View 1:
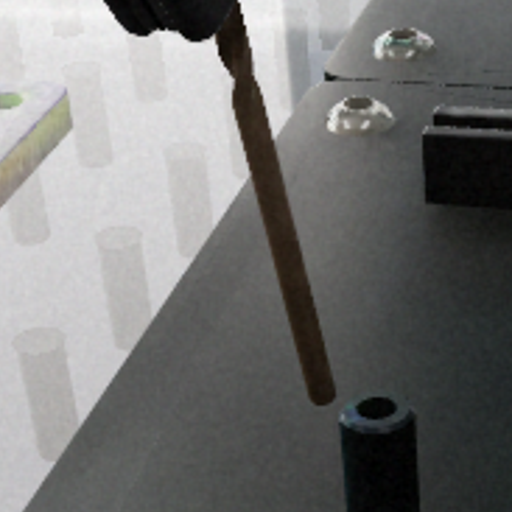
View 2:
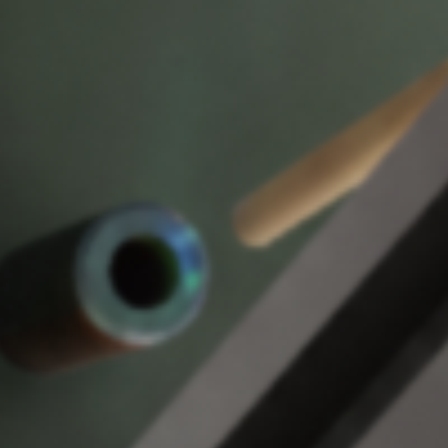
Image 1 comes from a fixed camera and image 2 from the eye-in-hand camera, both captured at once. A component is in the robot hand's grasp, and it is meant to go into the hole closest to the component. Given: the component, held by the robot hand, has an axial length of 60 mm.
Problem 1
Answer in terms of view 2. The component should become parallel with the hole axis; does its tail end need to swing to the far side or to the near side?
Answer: near side
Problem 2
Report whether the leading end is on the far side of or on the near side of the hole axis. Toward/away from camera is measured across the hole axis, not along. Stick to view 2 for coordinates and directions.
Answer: far side
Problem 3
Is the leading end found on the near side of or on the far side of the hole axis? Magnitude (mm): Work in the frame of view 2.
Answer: far side, 4.6 mm
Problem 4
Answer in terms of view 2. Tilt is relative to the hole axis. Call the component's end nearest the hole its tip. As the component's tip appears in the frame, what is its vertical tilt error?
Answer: Tip tilted down
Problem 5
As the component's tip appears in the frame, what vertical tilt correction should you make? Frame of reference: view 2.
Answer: Tip tilted up
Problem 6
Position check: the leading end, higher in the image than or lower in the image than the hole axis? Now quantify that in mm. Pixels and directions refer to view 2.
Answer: higher, 0.4 mm
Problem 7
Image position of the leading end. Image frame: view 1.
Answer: (323, 397)
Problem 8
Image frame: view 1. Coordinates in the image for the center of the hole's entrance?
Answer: (376, 408)
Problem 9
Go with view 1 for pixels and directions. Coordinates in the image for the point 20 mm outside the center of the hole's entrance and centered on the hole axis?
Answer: (362, 191)
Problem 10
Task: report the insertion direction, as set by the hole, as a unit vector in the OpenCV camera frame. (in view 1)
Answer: [0.04, 0.80, 0.60]
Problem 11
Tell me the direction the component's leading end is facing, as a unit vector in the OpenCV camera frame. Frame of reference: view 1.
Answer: [0.14, 0.68, 0.72]
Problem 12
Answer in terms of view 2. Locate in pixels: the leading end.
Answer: (251, 223)
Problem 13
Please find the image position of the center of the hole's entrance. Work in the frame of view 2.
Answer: (144, 272)
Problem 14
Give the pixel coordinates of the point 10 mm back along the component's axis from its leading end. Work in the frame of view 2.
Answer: (351, 157)
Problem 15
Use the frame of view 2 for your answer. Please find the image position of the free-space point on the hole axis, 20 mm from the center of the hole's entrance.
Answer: (300, 216)
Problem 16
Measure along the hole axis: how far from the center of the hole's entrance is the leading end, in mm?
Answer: 2.5 mm
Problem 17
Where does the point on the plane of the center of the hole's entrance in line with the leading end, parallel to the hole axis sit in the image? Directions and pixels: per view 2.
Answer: (232, 230)
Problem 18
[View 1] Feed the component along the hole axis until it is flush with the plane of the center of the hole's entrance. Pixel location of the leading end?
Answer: (325, 423)
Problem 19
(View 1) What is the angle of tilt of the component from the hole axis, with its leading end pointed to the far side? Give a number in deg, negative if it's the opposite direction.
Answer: 9
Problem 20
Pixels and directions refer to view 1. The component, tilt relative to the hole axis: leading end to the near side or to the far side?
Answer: far side
